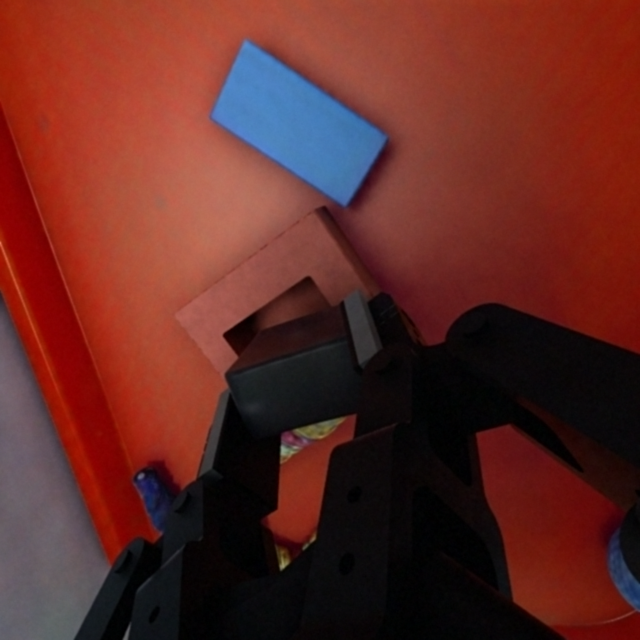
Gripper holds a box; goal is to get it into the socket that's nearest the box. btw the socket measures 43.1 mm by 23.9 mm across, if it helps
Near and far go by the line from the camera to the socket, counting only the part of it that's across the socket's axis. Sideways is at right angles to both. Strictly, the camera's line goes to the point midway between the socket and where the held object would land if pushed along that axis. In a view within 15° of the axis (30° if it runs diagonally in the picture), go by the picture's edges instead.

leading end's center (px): (321, 340)
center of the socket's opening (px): (281, 330)
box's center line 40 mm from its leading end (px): (303, 385)
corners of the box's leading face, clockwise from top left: (261, 329), (363, 295), (382, 352), (282, 382)
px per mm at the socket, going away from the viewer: 2.4
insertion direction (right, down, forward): [0.14, -0.30, 0.94]
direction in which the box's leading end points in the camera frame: [0.13, -0.27, 0.95]
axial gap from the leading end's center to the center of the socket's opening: 3.1 mm
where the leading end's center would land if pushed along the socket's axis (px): (322, 338)
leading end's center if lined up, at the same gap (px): (280, 333)
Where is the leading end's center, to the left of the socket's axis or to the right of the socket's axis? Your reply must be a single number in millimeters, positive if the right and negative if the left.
14.9
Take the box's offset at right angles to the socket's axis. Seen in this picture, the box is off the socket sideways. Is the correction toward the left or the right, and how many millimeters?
Toward the left, 14.9 mm
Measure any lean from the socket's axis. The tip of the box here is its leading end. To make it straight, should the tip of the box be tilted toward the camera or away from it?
The tip should be tilted 1.7° toward the camera.
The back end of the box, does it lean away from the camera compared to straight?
No
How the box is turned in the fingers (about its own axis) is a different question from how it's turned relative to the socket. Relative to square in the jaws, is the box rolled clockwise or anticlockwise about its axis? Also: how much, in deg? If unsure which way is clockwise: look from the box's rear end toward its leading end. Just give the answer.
clockwise, 19.2°
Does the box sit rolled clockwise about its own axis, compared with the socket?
yes
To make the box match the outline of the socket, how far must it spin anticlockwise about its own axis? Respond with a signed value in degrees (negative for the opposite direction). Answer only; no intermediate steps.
15.0
